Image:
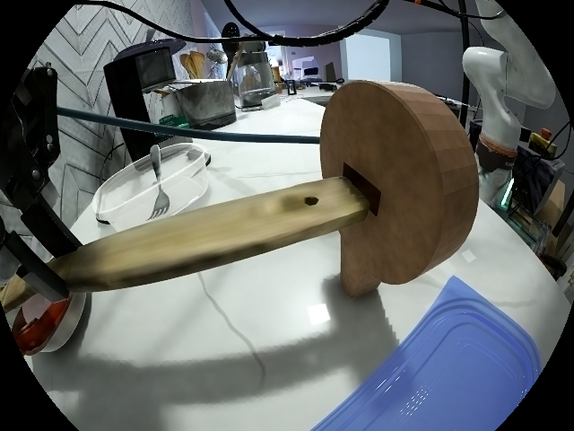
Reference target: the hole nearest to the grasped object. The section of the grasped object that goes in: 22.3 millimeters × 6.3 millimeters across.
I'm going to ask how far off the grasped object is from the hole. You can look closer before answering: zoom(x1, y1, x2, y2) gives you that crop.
zoom(140, 0, 490, 350)
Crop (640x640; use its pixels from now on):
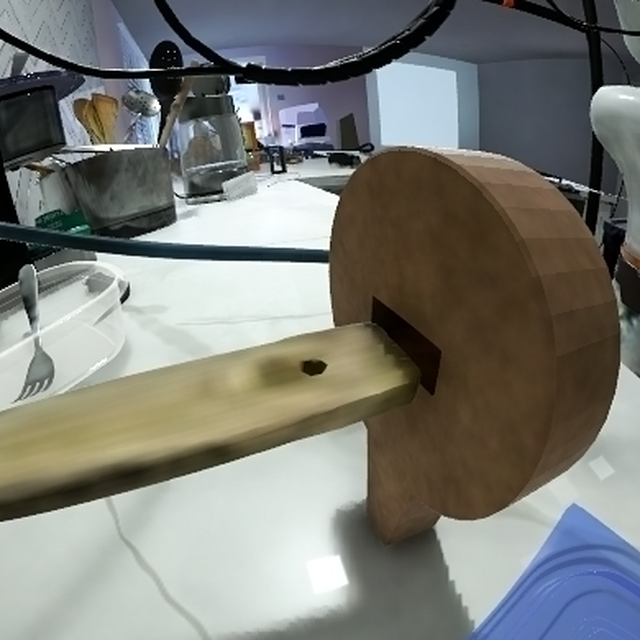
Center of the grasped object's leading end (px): (398, 357)
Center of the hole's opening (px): (401, 341)
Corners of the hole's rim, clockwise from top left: (372, 294), (441, 350), (433, 397), (370, 335)
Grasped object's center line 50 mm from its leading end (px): (157, 414)
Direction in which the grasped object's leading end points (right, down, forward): [0.96, -0.23, 0.13]
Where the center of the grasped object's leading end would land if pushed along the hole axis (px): (407, 355)
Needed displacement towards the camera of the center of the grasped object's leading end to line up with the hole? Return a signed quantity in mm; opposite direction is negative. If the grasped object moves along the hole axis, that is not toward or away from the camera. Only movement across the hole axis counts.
-1
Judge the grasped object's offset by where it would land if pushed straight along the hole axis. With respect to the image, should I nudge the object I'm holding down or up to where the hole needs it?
up
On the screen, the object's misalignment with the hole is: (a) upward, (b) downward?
(b) downward
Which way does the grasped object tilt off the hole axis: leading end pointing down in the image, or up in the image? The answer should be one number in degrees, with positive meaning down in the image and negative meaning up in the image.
1
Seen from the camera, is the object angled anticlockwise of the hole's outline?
No
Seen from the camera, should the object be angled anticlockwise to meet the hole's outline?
Yes
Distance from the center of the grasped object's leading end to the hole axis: 3 mm
